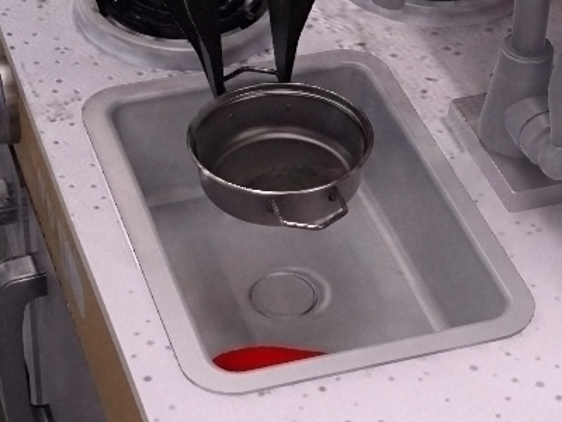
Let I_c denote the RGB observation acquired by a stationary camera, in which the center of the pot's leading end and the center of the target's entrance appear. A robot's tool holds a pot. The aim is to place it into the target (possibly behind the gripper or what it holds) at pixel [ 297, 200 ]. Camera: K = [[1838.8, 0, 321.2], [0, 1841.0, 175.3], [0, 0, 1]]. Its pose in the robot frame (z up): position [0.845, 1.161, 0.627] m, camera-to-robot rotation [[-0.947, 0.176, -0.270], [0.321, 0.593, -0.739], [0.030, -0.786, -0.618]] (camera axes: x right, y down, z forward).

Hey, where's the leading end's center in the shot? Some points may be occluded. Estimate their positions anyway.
[280, 180]
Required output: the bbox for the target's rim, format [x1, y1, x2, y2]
[102, 57, 520, 378]
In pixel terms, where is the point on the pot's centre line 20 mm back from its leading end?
[280, 151]
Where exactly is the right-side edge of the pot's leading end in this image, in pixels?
[356, 180]
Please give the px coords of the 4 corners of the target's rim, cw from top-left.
[102, 101], [362, 57], [520, 313], [216, 378]
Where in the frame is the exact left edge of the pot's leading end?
[204, 179]
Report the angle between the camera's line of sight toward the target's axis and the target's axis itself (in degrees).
51
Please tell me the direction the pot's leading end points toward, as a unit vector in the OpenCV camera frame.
[-0.01, 0.79, 0.62]
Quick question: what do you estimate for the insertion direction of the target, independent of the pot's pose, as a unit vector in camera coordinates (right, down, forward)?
[-0.03, 0.79, 0.62]
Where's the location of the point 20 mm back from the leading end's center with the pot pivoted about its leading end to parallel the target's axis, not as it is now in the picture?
[281, 151]
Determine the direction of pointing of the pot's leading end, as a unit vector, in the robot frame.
[-0.02, 0.01, -1.00]
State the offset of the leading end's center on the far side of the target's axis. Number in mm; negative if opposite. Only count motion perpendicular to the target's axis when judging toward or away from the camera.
11.7
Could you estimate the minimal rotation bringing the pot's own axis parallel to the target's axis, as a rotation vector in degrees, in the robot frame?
[0, -1, 0]
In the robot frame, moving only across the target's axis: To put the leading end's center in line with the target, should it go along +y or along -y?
+y
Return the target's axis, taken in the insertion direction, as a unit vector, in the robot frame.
[0.00, 0.00, -1.00]
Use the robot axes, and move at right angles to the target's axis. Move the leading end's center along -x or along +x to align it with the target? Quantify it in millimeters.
5.2 mm -x
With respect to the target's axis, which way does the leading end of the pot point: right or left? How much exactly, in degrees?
1° right
